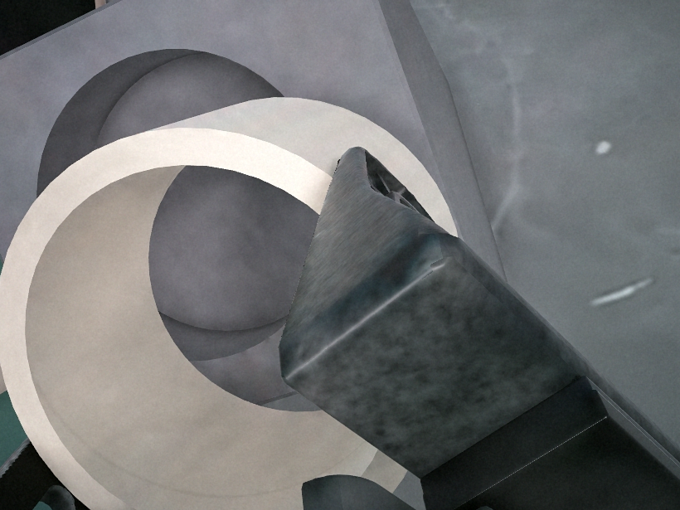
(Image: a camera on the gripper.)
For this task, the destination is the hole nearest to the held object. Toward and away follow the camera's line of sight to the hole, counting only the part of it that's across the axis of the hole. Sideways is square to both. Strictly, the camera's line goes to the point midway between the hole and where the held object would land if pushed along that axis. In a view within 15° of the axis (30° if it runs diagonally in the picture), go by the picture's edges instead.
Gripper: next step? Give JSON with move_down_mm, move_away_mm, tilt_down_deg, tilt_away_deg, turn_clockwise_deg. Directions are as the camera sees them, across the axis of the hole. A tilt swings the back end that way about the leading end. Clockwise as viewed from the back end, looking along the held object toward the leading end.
{"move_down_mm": -26.4, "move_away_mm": 27.3, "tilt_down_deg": -3, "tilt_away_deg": -3, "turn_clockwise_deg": 0}
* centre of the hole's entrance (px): (177, 210)
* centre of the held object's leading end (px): (285, 274)
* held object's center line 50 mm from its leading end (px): (216, 345)
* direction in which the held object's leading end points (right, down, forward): [0.28, -0.30, 0.91]
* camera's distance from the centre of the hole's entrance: 25.4 cm
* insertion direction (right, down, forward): [0.27, -0.23, 0.93]
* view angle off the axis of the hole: 22°
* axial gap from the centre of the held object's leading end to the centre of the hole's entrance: 28.9 mm
